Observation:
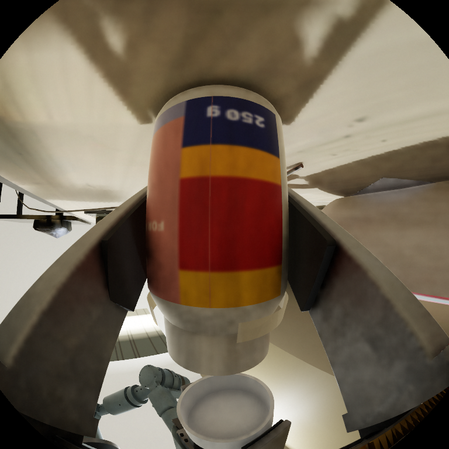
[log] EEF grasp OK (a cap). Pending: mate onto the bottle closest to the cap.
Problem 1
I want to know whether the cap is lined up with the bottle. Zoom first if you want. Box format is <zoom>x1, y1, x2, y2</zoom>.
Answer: <zoom>110, 229, 330, 449</zoom>
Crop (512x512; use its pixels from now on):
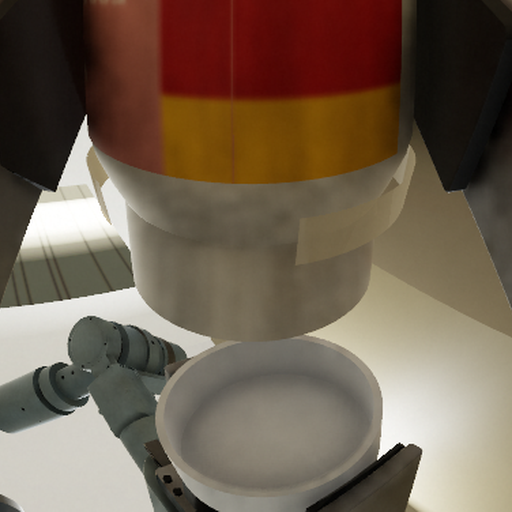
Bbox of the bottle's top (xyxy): [133, 217, 370, 341]
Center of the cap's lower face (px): x=267, y=405
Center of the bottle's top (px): x=252, y=266

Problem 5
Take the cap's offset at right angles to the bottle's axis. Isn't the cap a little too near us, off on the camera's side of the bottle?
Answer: Yes
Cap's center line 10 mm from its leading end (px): x=272, y=425
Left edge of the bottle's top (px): x=136, y=260
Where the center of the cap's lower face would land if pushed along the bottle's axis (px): x=267, y=278
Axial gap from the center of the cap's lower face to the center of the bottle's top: 40.4 mm
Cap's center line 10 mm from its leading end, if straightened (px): x=267, y=427
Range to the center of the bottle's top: 9.4 cm
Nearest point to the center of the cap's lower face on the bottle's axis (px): x=254, y=393

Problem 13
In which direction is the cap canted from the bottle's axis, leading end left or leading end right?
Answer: Left

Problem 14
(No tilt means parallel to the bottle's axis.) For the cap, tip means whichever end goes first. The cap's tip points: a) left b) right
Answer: a

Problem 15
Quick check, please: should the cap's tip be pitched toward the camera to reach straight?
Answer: No

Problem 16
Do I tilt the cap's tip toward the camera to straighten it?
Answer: No.
